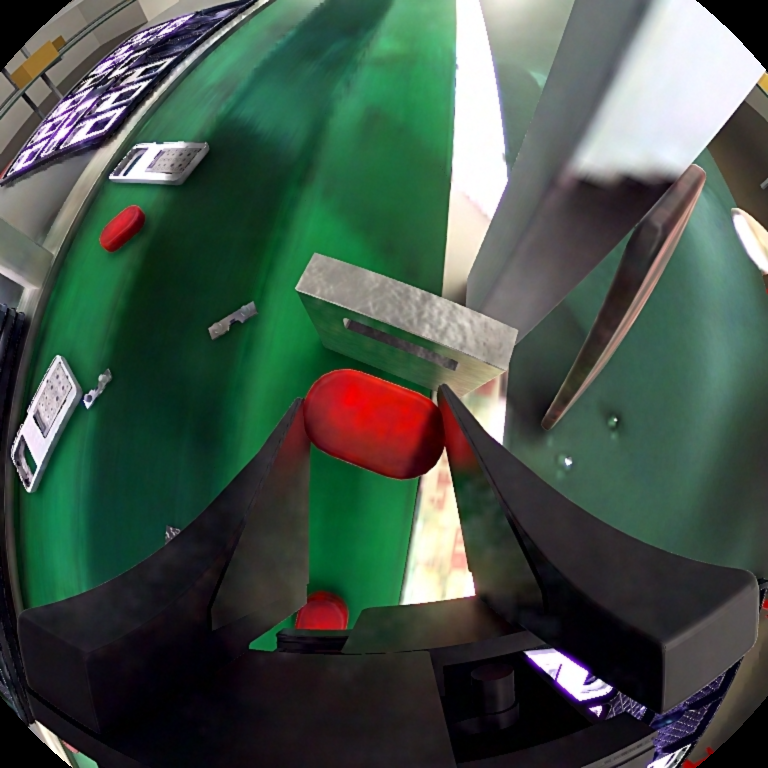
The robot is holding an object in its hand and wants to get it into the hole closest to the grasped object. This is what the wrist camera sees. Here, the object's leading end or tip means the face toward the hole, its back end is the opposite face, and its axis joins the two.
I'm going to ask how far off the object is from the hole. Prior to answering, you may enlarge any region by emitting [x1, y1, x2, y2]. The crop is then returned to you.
[260, 180, 540, 460]
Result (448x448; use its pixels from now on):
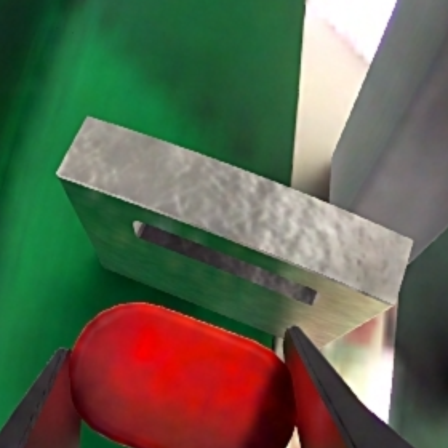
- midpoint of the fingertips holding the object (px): (173, 345)
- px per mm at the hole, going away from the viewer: 1.0

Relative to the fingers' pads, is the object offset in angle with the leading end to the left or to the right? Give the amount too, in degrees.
right, 26 degrees

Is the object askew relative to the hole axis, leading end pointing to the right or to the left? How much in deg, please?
left, 1 degree
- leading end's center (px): (207, 326)
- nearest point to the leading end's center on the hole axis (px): (195, 337)
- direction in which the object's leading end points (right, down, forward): [0.35, -0.92, 0.17]
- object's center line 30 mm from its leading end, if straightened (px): (160, 441)

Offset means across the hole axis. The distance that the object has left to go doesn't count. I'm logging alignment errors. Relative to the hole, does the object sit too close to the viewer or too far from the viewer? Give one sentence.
It sits too close to the viewer.

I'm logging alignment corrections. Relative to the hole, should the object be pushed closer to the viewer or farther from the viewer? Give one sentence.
It should be pushed farther from the viewer.

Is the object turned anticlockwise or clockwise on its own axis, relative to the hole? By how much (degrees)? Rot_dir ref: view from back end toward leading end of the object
0 degrees
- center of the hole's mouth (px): (225, 263)
